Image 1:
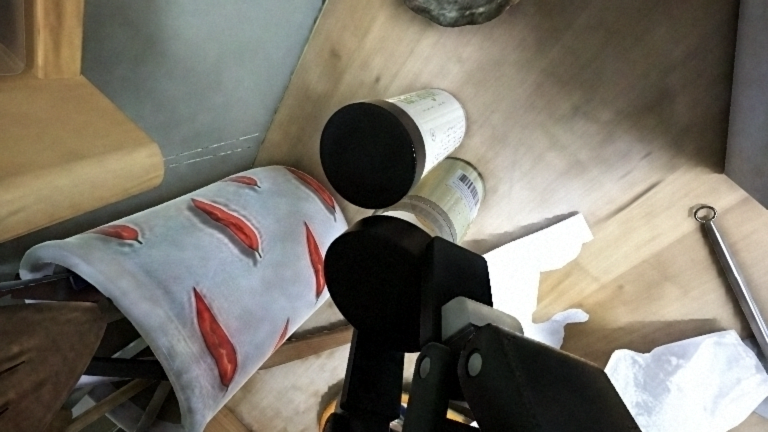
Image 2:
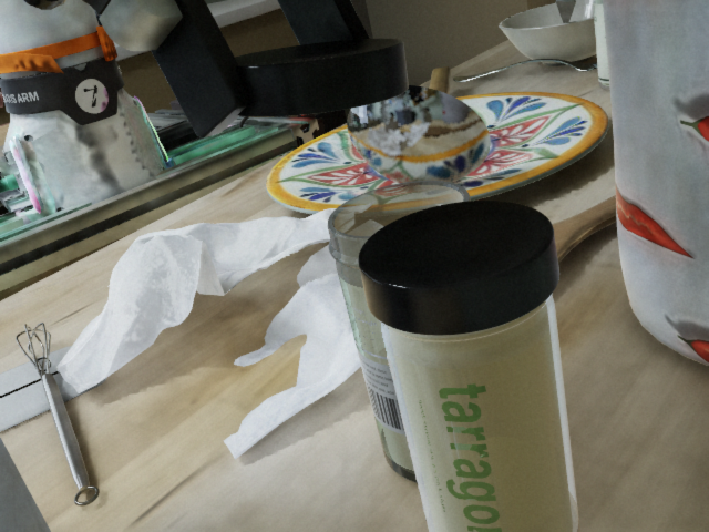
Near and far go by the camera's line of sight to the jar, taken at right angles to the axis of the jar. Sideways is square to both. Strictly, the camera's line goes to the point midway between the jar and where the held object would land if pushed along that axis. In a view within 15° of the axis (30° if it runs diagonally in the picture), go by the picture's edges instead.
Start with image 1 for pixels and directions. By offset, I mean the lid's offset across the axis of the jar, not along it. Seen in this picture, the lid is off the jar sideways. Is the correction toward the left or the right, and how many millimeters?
Toward the left, 5 mm
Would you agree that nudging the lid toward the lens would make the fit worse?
Yes
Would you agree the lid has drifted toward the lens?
Yes
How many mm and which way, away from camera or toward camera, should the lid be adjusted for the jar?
20 mm away from the camera.
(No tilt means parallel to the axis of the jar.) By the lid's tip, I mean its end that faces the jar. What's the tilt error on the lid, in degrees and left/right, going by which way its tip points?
3° right
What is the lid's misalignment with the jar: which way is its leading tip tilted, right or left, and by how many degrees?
Right, 3 degrees
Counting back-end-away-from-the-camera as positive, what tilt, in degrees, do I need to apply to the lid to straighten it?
-6 degrees
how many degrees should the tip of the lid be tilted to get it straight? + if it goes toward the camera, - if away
-6°
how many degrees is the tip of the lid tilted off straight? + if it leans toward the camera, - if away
+6°
